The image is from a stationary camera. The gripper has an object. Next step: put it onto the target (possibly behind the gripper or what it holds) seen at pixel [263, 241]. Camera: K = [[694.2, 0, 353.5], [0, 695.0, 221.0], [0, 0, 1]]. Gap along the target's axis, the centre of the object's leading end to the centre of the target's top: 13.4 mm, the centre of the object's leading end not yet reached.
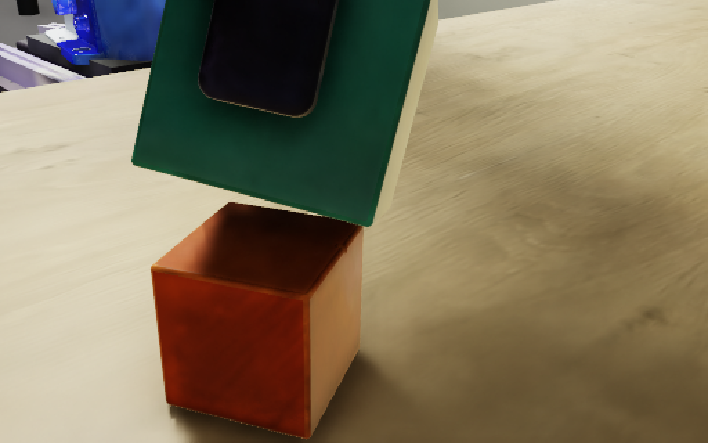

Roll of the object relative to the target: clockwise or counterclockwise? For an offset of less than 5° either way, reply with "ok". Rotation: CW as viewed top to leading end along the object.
counterclockwise

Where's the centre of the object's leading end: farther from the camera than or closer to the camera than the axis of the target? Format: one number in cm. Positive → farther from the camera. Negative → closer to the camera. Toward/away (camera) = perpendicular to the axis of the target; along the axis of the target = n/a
-0.05

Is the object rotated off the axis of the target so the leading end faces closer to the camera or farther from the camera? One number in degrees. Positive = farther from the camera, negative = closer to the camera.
-16.7

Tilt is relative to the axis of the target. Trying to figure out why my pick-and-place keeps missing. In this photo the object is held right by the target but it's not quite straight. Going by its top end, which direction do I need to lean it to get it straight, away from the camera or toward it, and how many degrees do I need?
Toward the camera, 16.7°

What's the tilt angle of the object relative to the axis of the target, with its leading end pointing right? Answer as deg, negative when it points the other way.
-15.7

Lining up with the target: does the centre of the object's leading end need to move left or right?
left

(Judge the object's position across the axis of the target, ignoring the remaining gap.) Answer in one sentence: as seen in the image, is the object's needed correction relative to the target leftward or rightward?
Its needed correction is leftward.

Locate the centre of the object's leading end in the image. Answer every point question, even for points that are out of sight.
[277, 190]

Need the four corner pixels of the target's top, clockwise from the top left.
[145, 265], [228, 199], [365, 220], [308, 296]

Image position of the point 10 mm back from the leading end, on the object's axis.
[287, 148]

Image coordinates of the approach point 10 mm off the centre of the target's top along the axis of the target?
[261, 203]

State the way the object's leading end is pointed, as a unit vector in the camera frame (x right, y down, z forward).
[-0.24, 0.96, 0.12]

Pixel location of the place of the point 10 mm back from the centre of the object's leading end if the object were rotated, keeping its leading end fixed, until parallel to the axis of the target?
[275, 149]

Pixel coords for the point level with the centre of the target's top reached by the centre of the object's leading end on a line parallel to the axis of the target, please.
[279, 241]
